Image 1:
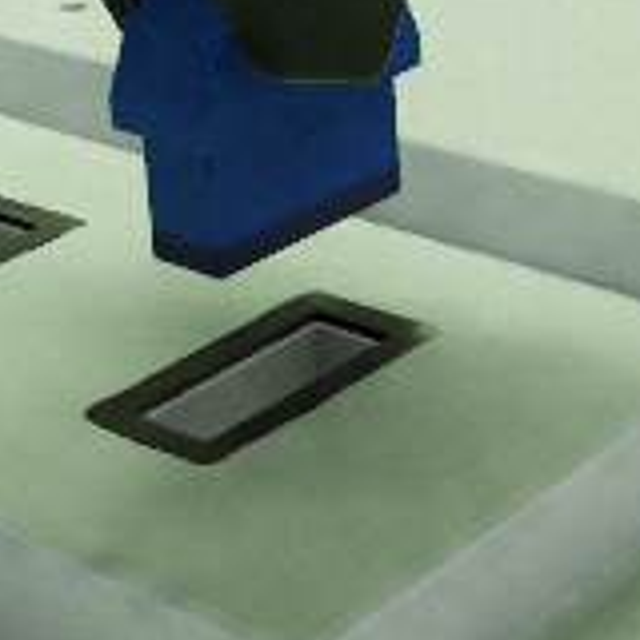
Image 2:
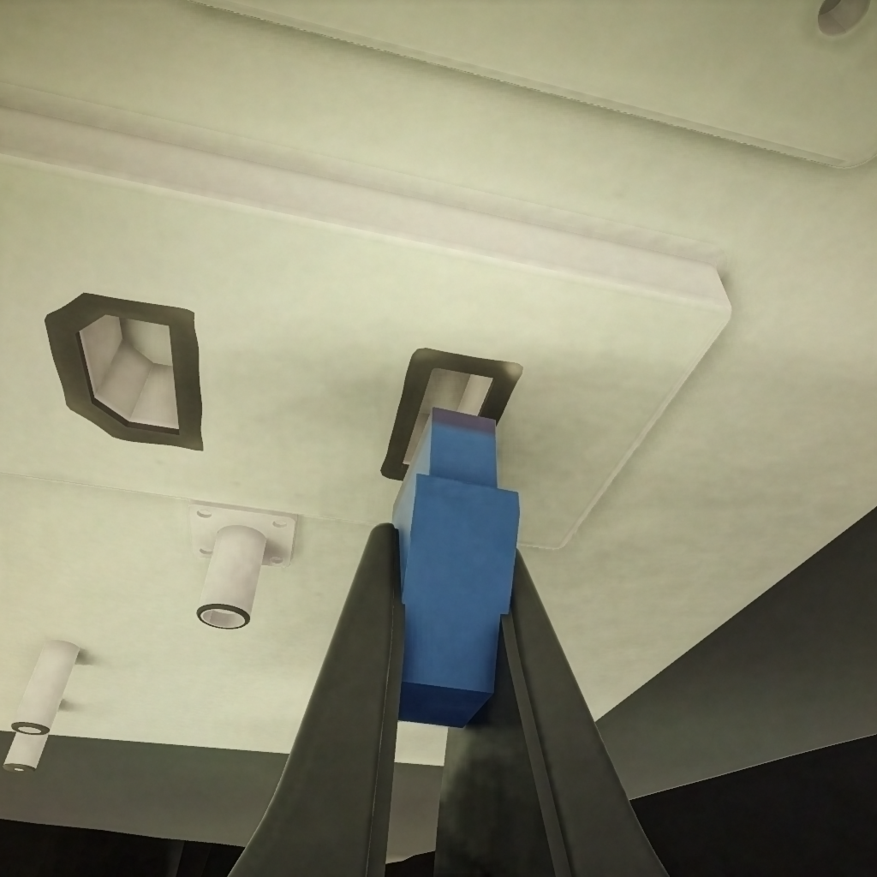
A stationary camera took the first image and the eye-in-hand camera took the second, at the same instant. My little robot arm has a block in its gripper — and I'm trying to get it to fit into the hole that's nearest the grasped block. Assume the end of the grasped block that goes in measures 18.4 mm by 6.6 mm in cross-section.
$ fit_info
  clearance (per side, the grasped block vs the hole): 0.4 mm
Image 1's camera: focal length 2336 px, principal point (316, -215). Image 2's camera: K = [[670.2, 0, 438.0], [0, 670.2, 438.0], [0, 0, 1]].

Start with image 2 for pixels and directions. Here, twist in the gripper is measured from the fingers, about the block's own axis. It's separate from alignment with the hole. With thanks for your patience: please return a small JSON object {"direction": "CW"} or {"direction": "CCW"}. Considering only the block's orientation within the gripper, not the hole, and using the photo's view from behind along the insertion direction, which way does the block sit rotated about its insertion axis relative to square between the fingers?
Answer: {"direction": "CW"}
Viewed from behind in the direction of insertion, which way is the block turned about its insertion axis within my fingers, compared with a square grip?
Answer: Clockwise
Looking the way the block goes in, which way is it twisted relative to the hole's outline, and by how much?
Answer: Clockwise, 2°
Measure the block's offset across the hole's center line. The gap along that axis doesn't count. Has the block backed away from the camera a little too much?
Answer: No
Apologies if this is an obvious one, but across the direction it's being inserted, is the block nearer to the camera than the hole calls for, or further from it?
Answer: nearer
